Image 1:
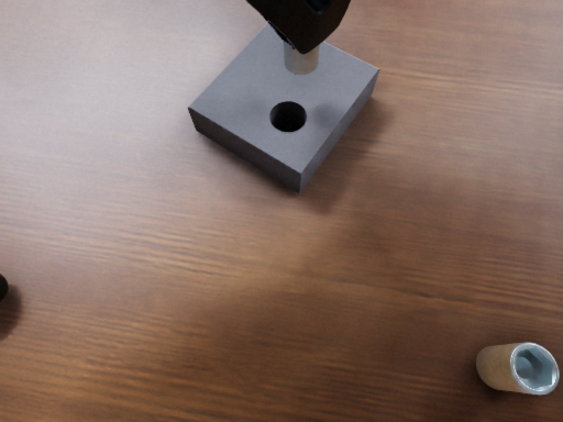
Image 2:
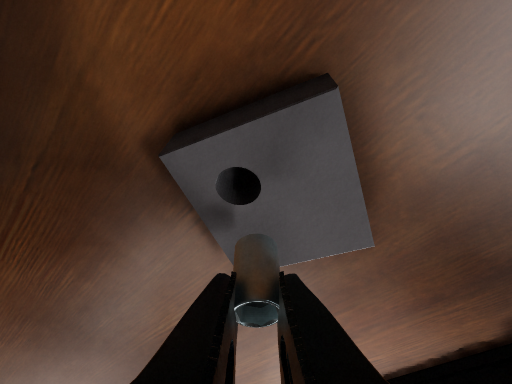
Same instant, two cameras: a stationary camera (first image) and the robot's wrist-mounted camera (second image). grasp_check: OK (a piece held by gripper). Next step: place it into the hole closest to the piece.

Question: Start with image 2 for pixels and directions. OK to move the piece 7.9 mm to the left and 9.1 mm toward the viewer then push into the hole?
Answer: No. Tilt the piece's tail end 4° to the left, pivoting on its leading end. Then make that move, and slide it straight in.
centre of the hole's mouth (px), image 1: (288,116)
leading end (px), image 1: (301,63)
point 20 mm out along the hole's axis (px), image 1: (288,80)
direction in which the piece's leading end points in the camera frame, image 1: [0.03, 0.44, 0.90]
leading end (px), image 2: (256,247)
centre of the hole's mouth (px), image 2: (238,186)
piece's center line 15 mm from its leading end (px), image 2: (257,293)
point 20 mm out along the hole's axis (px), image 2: (229,230)
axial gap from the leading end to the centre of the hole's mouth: 16.4 mm
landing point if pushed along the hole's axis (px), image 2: (258,211)
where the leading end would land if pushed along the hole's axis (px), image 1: (299,93)
